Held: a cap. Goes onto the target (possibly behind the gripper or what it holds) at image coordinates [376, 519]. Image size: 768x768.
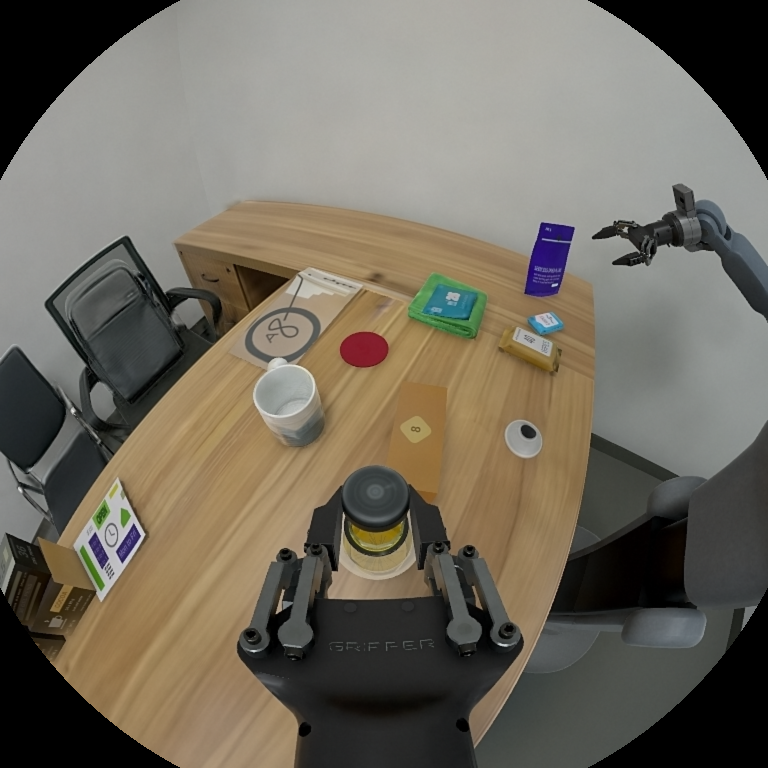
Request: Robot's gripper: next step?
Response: Swing the cap's rear end 11° down in the image, pivoting on its bottom. Shift the cap 10 mm down in the image. Then push it straight on.

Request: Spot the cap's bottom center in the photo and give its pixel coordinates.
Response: (375, 501)

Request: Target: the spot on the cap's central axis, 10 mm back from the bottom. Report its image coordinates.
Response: (375, 494)

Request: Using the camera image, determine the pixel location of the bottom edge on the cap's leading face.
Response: (375, 533)

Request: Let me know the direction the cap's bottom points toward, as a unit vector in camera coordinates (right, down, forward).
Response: [-0.01, 0.75, 0.66]

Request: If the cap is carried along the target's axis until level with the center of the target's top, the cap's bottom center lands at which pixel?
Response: (375, 503)

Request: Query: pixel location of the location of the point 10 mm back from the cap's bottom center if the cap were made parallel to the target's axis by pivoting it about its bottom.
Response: (375, 497)
